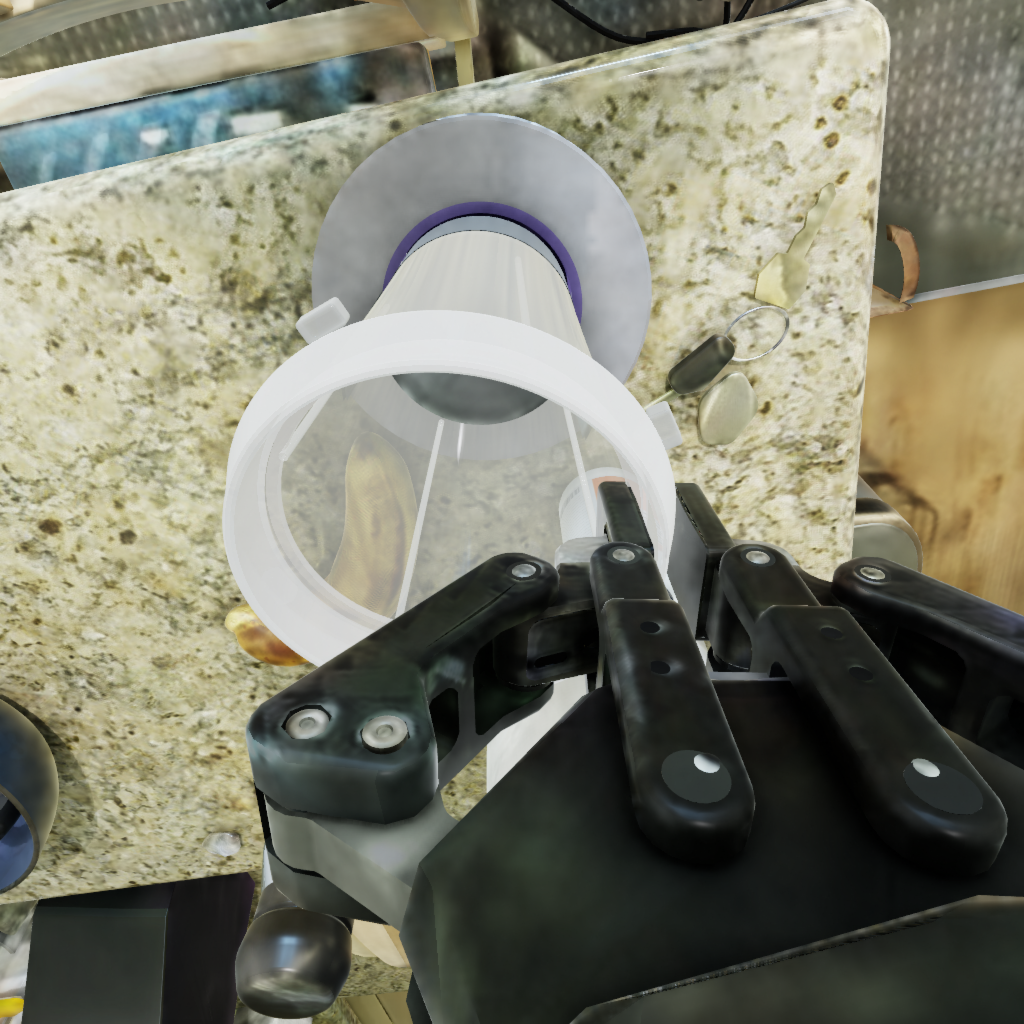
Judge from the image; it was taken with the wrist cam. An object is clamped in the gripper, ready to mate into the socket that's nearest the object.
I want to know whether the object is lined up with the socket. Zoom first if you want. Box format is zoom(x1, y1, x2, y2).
zoom(210, 100, 780, 670)
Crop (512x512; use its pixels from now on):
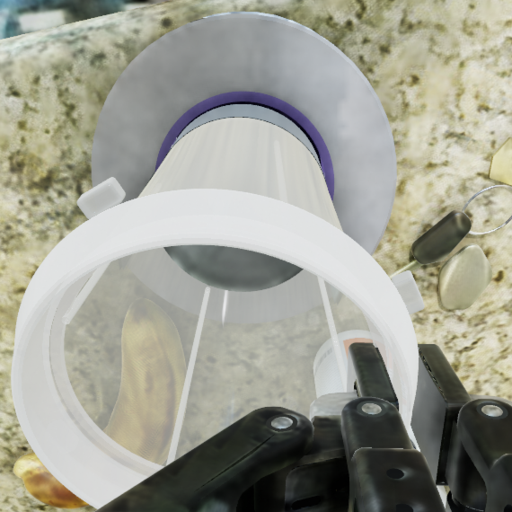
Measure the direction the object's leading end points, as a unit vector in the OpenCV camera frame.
[0.01, -0.60, 0.80]
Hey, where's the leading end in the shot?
(244, 185)
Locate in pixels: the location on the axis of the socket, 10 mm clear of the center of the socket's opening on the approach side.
(244, 194)
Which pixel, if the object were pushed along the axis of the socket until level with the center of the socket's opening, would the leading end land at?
(244, 182)
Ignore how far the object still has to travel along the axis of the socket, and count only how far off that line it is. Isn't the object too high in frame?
Yes
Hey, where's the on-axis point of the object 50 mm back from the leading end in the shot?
(238, 232)
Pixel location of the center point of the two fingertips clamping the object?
(391, 377)
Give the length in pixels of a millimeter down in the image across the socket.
2.2
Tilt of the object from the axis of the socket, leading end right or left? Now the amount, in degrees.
right, 1.3°
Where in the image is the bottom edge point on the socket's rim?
(246, 264)
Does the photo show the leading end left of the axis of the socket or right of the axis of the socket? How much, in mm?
left, 0.1 mm
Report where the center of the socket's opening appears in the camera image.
(244, 188)
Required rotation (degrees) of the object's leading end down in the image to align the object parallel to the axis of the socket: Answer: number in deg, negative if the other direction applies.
5.5
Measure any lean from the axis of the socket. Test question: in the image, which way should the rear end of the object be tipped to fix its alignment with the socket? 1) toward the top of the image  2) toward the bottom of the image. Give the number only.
1
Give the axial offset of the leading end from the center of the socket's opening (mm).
6.2 mm
